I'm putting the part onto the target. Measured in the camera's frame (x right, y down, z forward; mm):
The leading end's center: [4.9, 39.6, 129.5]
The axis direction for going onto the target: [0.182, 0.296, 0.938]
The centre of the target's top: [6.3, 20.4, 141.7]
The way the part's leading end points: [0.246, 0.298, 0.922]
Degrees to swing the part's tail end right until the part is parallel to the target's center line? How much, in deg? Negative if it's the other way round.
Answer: 3.8
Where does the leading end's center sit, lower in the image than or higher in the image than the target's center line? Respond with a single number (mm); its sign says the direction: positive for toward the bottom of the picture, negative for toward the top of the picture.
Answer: 22
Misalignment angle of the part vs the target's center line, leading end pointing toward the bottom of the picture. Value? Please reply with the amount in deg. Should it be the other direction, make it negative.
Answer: 0.4
